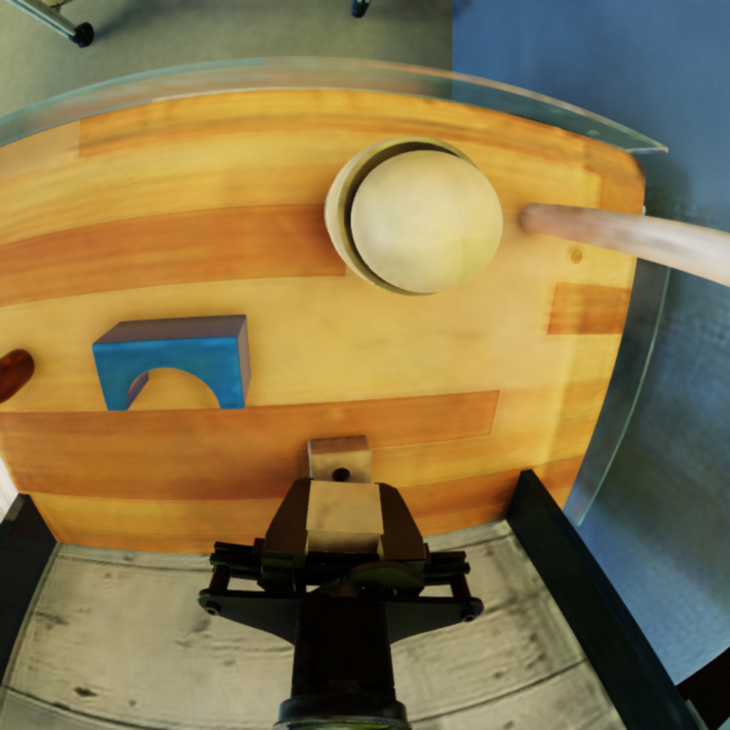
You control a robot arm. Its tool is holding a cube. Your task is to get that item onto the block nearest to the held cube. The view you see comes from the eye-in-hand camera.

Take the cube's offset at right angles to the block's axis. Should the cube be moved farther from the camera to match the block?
No

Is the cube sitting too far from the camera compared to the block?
Yes

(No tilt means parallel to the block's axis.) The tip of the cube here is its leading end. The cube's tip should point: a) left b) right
a

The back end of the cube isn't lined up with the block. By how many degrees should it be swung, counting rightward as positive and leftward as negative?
+8°

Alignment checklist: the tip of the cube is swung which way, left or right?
right

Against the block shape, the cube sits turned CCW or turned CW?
CW

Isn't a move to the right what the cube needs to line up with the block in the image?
Yes
